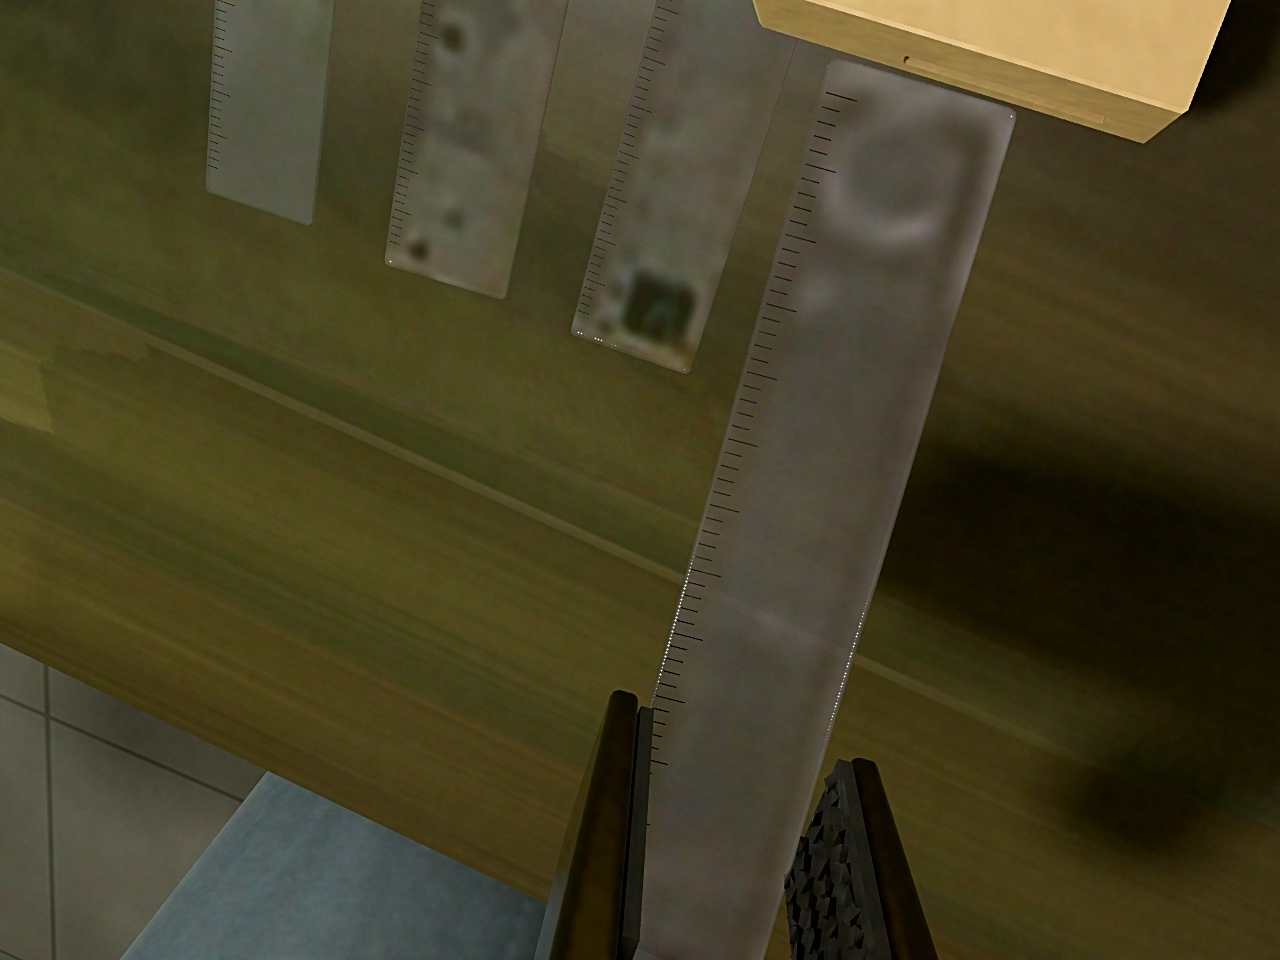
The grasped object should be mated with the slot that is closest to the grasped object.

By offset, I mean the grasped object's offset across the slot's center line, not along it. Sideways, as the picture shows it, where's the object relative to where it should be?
Too far left
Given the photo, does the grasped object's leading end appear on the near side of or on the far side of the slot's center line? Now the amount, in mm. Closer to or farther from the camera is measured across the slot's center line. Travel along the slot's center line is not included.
12 mm to the near side
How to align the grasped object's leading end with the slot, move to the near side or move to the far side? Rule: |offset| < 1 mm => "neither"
far side
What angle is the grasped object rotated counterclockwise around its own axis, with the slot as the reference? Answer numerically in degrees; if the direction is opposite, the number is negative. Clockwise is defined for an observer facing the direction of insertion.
-11
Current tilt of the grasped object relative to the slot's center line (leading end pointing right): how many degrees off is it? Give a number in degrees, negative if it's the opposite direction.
-4
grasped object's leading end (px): (925, 82)
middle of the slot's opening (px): (1004, 89)
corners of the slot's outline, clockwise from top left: (903, 55), (1110, 118), (1103, 124), (902, 63)
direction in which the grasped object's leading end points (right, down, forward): [0.26, -0.95, -0.15]
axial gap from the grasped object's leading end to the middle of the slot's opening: 5 mm
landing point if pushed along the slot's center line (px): (937, 48)
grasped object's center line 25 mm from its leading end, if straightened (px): (862, 255)
